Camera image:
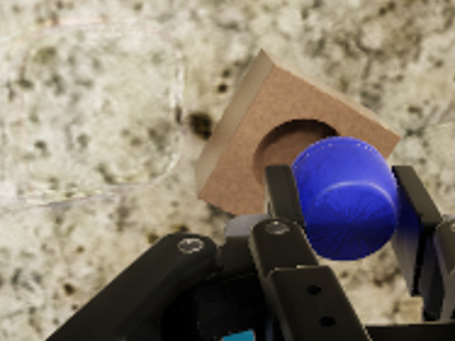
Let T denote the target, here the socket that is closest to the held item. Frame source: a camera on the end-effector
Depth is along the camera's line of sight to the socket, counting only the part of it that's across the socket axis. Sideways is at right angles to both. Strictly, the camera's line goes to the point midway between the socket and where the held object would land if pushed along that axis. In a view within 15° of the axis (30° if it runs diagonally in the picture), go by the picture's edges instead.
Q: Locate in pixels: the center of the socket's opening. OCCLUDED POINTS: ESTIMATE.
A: [301, 166]

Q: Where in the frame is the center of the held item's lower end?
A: [337, 179]

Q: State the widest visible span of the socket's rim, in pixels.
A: 100

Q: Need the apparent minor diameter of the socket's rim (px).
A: 92

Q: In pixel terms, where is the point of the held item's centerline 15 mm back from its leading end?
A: [344, 207]

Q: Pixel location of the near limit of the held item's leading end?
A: [313, 140]

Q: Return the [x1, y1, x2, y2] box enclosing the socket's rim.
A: [252, 118, 350, 212]

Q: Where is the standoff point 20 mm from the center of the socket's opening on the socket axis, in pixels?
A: [315, 190]

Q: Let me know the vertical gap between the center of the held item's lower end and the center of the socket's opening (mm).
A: 18

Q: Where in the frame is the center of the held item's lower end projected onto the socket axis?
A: [314, 188]

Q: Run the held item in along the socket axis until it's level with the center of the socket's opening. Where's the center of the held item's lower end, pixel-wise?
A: [323, 158]

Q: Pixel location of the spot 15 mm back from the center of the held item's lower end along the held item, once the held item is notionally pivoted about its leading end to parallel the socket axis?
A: [350, 199]

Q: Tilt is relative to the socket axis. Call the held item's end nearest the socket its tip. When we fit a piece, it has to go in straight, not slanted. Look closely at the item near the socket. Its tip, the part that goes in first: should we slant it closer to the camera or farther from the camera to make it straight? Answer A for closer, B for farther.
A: B

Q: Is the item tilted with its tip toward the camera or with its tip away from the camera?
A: It's tilted 5° with its tip toward the camera.

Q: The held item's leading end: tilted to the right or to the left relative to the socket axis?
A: Right

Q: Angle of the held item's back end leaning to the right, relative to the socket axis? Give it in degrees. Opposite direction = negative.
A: -10
